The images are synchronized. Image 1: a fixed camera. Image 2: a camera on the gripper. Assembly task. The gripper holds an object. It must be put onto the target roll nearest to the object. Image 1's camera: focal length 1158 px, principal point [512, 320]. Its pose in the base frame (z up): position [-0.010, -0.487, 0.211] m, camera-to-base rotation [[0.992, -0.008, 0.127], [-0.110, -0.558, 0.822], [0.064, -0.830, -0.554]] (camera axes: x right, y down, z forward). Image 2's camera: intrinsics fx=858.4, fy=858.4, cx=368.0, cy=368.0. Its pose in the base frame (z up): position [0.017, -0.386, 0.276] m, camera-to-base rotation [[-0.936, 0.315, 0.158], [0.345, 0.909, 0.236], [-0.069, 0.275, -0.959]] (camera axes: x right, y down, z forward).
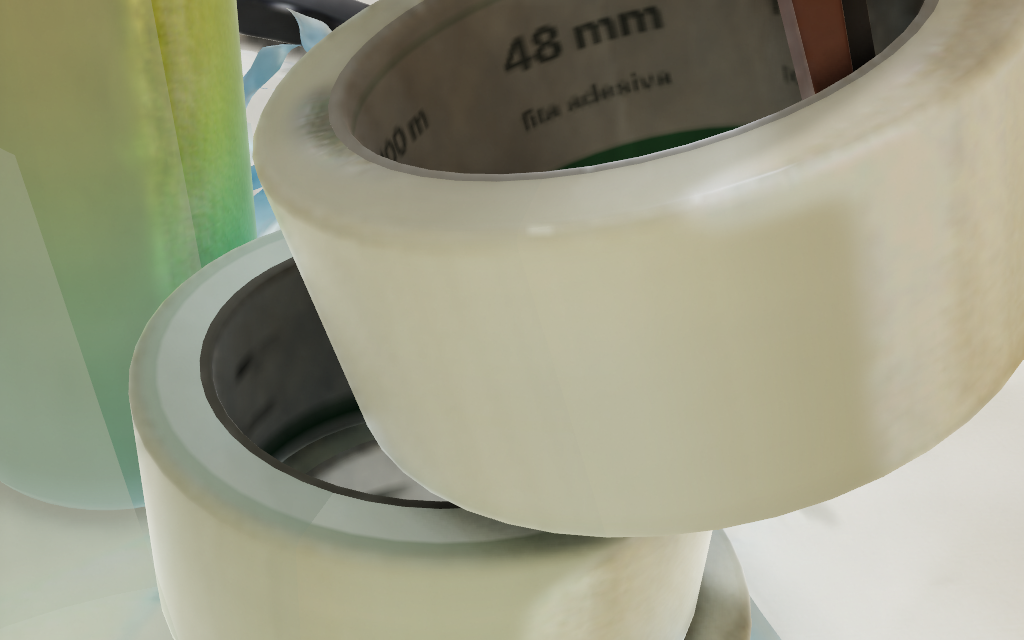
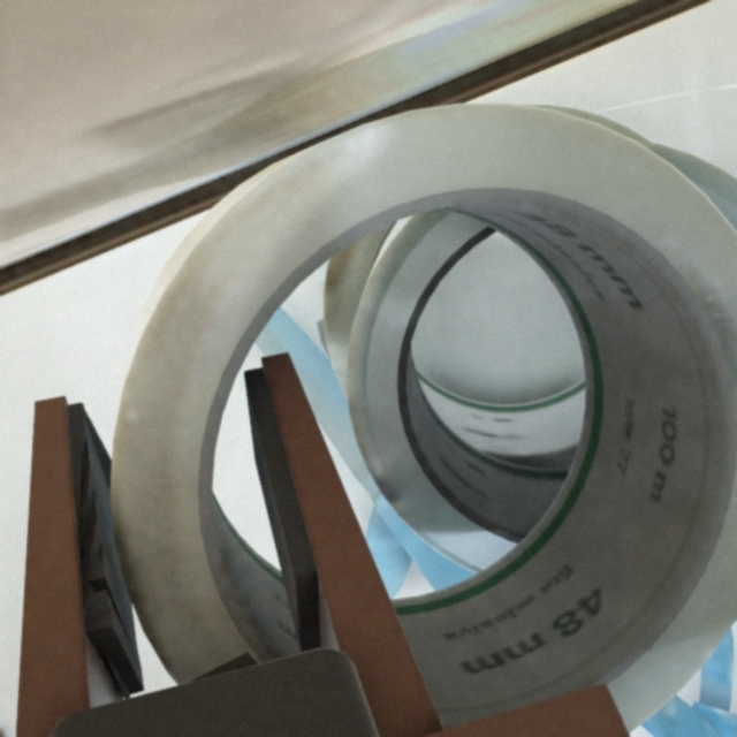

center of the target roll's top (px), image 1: [440, 347]
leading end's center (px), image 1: [678, 290]
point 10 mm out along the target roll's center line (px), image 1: [442, 299]
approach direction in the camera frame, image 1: [-0.06, 0.83, 0.55]
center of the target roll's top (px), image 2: [583, 384]
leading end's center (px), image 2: [402, 410]
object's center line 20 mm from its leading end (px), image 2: [433, 434]
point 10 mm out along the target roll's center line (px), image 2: [591, 399]
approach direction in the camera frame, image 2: [0.07, -0.28, 0.96]
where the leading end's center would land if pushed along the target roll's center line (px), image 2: [404, 380]
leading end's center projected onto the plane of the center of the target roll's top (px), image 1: [661, 391]

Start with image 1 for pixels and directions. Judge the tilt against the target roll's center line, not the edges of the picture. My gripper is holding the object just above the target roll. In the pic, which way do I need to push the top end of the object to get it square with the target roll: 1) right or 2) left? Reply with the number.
1

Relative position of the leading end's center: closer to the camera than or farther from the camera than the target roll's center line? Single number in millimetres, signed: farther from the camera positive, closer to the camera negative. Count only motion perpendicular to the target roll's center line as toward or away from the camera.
-6.2

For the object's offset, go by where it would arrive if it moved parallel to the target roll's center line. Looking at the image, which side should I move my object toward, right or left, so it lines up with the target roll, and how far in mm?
Left, 38.6 mm

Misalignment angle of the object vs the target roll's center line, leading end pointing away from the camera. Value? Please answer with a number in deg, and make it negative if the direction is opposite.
3
